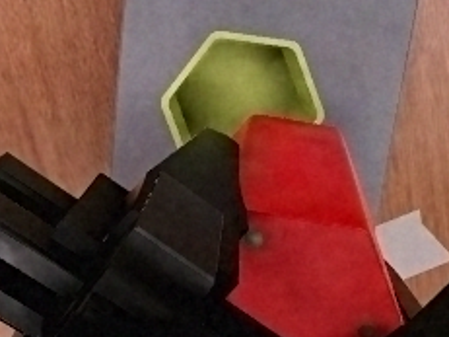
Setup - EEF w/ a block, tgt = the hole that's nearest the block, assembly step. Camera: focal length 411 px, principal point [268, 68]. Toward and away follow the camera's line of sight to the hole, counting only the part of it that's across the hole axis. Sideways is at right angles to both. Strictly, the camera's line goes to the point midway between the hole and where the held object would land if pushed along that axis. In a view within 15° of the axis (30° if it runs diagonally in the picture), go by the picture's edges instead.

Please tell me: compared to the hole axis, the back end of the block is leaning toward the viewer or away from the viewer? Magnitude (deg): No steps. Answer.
away, 1.0 degrees
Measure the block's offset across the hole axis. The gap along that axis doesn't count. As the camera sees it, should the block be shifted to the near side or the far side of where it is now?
the near side
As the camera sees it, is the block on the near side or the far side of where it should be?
the far side
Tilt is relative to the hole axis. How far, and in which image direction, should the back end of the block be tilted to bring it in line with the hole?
14.1° to the right
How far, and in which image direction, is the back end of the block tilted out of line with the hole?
14.1° to the left
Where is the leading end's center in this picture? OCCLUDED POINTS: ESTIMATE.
[280, 186]
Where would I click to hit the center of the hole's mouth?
[243, 110]
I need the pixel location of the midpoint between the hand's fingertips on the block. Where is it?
[273, 226]
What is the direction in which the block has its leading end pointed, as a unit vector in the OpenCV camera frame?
[0.04, -0.28, 0.96]
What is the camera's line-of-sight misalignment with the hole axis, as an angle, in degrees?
17.4 degrees
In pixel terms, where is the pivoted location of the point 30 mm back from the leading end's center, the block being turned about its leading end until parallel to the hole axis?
[312, 256]
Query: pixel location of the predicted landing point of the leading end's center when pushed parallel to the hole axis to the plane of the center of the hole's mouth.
[268, 161]
